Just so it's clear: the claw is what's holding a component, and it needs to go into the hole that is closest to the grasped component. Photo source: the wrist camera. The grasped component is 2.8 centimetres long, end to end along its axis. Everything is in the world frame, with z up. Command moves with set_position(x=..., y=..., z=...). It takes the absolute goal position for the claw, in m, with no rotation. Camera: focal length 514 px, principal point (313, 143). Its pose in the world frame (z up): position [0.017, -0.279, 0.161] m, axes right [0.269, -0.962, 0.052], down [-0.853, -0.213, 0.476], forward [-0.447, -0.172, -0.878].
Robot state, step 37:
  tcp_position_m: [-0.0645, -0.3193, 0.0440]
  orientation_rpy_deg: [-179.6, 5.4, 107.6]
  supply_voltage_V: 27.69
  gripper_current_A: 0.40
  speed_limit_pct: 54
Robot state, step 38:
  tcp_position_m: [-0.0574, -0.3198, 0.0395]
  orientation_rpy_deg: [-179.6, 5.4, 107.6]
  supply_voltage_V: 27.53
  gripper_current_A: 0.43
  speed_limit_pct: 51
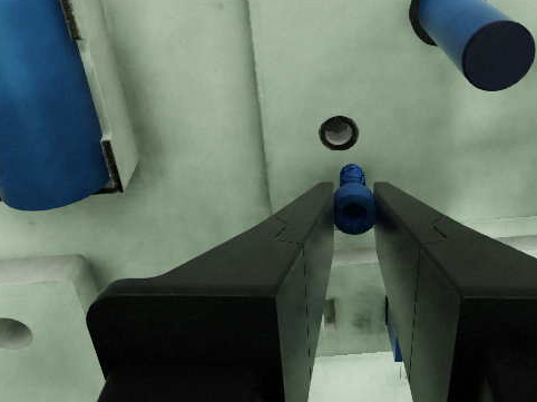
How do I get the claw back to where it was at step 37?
set_position(x=-0.0645, y=-0.3193, z=0.0440)
